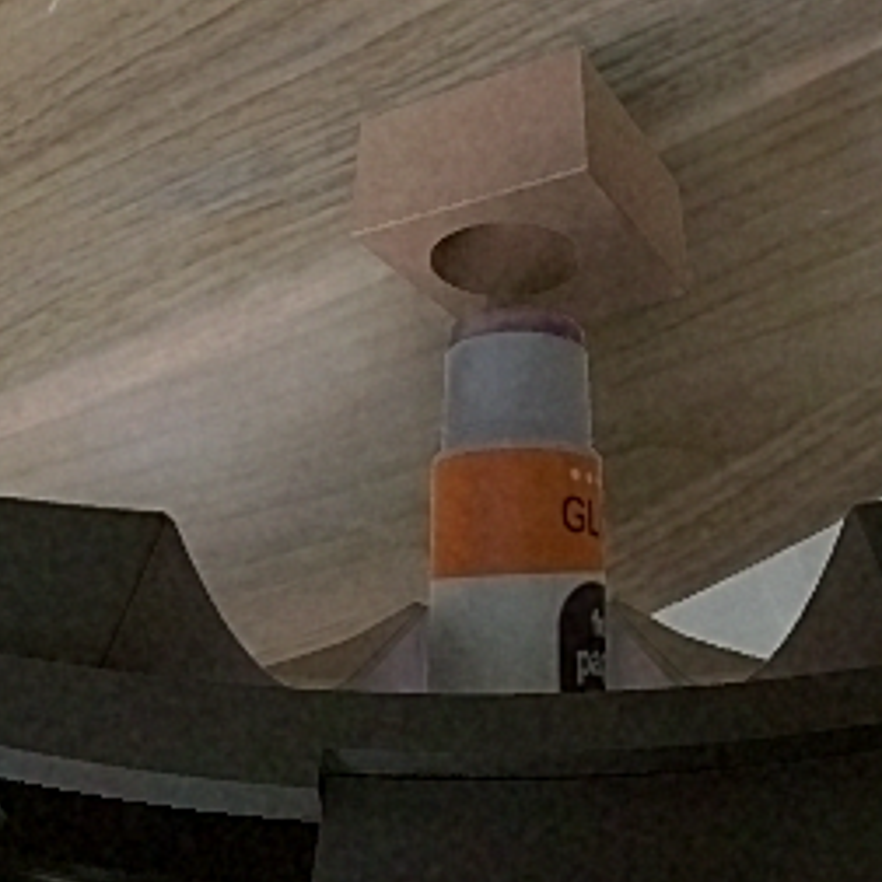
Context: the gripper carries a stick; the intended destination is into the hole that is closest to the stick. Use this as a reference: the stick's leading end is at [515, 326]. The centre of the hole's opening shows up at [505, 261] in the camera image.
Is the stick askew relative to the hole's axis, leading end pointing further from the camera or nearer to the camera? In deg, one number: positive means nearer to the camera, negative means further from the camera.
+3
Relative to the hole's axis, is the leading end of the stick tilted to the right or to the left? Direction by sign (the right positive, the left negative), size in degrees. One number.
0
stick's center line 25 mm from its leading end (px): [516, 466]
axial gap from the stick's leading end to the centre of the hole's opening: 1.30 cm
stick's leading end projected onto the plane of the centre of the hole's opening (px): [515, 261]
